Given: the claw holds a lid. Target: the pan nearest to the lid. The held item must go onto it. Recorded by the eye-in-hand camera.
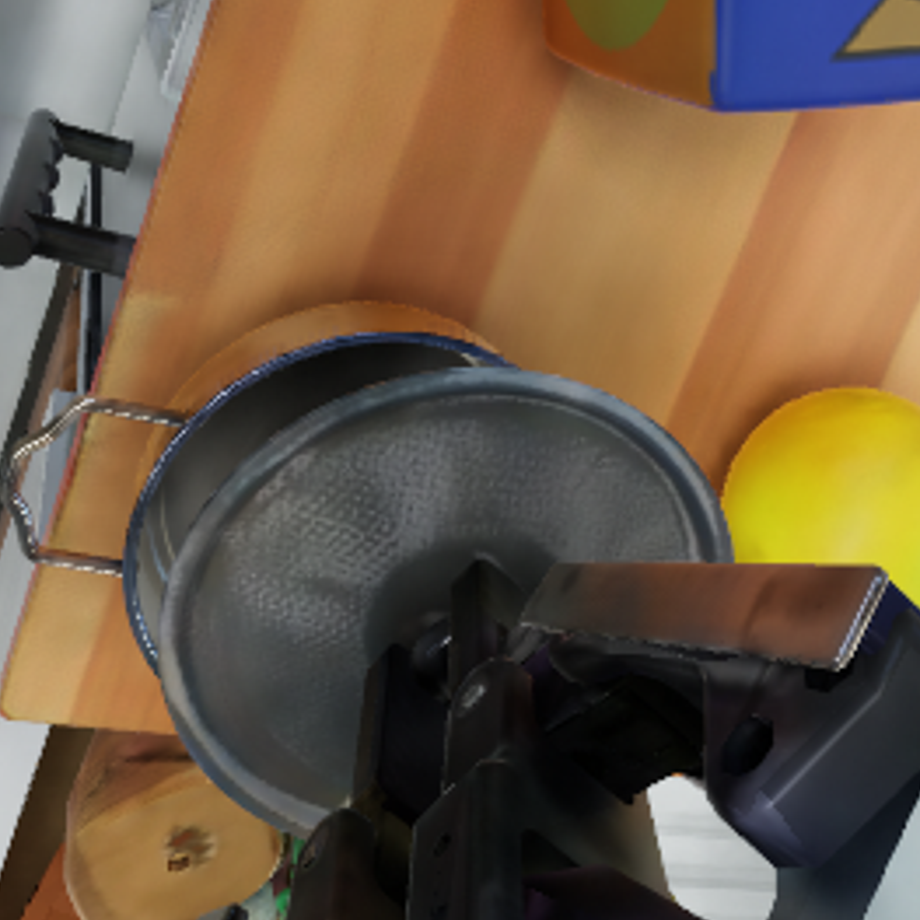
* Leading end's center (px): (459, 624)
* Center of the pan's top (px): (373, 552)
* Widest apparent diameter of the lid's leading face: 581 px
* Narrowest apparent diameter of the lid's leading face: 469 px
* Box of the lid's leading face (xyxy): [160, 364, 730, 846]
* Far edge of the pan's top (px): (447, 720)
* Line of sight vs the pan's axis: 34°
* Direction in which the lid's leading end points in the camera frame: [-0.21, -0.34, 0.92]
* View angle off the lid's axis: 38°
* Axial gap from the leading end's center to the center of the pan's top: 46.4 mm
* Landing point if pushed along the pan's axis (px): (397, 493)
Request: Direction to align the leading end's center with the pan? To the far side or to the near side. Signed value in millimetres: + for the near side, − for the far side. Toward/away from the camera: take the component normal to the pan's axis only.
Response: -10.5
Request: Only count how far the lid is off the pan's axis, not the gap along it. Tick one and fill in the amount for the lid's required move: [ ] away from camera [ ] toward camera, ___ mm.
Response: Away from camera, 10.5 mm
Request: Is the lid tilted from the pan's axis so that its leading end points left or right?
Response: Right
